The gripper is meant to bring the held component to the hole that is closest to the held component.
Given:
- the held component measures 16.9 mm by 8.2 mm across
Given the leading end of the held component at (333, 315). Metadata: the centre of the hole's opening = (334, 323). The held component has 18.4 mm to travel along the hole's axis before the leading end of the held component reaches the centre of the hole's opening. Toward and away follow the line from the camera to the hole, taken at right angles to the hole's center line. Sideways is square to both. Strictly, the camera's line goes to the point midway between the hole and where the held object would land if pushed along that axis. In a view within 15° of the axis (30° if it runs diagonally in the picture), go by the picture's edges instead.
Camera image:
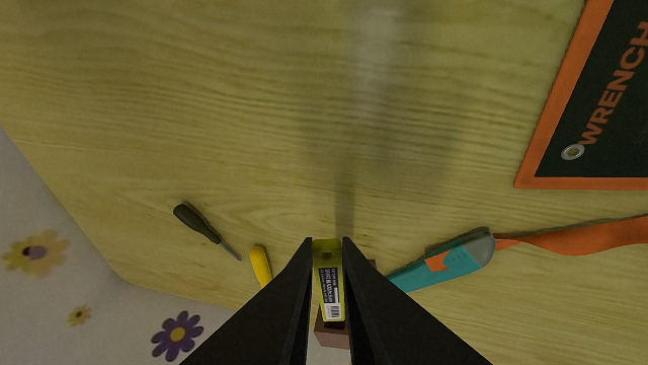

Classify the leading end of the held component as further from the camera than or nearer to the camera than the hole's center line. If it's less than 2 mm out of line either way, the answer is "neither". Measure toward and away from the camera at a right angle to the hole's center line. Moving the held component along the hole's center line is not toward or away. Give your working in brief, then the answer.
Leading end at (333, 315), hole at (334, 323)
Gap along the axis ≈ 18.4 mm
Pushed straight in, it lands at (338, 327)
Its miss has a component of 5.8 px nearer to the camera
Scale that way ≈ 1.22 px/mm
Offset = 5.8 / 1.22 = 4.8 mm
Answer: nearer
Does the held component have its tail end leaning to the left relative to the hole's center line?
no
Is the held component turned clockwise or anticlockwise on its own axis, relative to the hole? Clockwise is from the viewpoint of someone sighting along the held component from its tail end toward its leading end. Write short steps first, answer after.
Across its leading end, its midline runs from (323, 316) to (344, 315)
Matched to the hole, that would run from (323, 314) to (344, 317)
So it's rolled about 11° anticlockwise
Answer: anticlockwise
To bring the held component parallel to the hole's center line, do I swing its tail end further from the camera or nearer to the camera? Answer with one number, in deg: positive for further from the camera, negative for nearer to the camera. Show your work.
Leading end at (333, 315)
50 mm back along its center line: (331, 289)
If it were straight, that would be at (318, 276)
The difference has a component of 15.6 px nearer to the camera
At about 1.3 px/mm, that's 15.6 / 1.3 = 12.0 mm
Its tail end leans asin(12.0 / 50) = 14° that way, so its leading end points further from the camera
Answer: 14
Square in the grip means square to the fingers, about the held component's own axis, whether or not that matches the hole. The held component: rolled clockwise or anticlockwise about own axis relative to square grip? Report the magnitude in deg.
1° anticlockwise
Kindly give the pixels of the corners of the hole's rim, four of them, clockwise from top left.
(325, 316), (345, 318), (344, 330), (323, 328)
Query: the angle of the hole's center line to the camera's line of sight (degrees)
29
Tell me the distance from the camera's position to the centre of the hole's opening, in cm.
22.3 cm
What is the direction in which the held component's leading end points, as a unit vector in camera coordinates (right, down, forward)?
[0.07, 0.74, 0.67]
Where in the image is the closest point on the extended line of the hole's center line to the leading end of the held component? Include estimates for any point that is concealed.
(330, 311)
